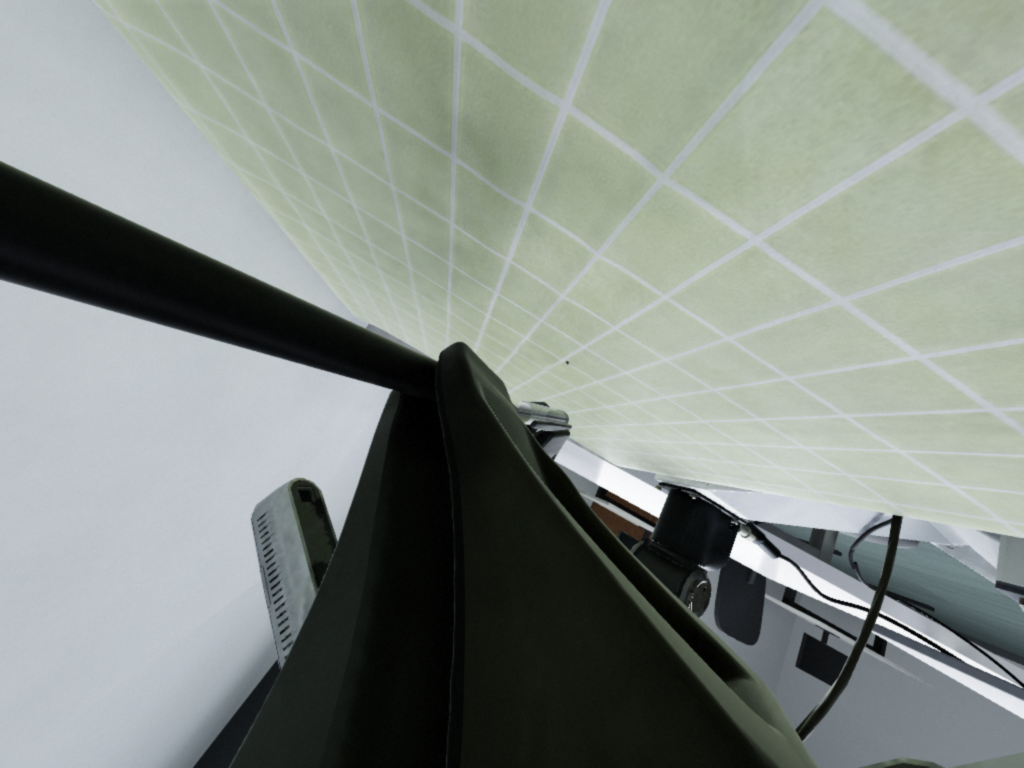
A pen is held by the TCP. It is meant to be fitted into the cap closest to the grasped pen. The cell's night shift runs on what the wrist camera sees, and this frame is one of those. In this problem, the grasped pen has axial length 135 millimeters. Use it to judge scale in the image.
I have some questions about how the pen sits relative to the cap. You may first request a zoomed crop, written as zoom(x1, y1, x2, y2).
zoom(480, 360, 580, 460)
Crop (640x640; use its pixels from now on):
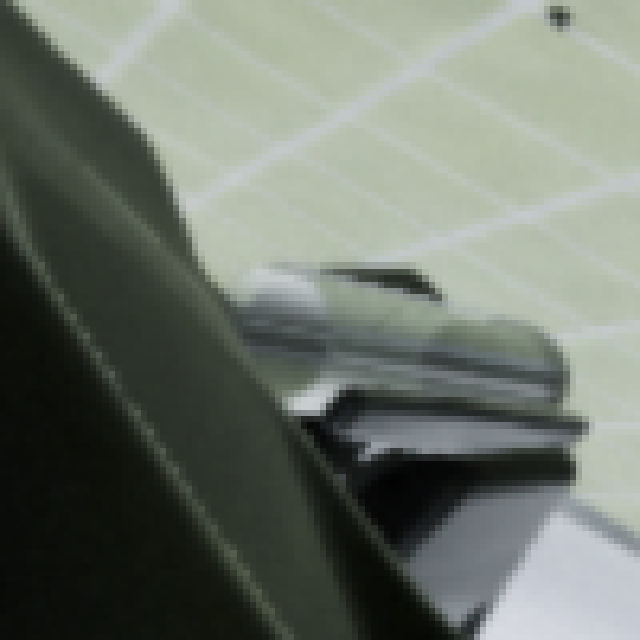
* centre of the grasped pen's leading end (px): (222, 325)
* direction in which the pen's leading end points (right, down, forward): [0.35, 0.20, 0.92]
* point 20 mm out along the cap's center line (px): (101, 306)
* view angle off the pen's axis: 21.0°
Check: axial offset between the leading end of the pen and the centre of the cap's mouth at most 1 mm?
no
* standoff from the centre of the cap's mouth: 8.9 mm
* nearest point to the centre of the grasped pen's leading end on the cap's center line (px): (200, 323)
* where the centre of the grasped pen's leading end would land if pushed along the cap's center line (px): (291, 337)
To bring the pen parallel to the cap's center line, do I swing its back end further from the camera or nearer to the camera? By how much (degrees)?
Can't tell exactly from this view: probably between 0.0° and 38.0° further. A closer look or another angle would help.
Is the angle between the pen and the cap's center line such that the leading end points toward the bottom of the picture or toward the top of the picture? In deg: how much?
Can't tell exactly from this view: somewhere between 1.0° up and 37.0° down. I'd look again from closer, or from another side.
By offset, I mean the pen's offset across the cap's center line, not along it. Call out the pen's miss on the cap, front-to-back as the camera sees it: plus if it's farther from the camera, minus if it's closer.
-1.7 mm
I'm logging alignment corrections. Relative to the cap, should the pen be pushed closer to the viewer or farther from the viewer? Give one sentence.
It should be pushed farther from the viewer.
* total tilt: 10.9°
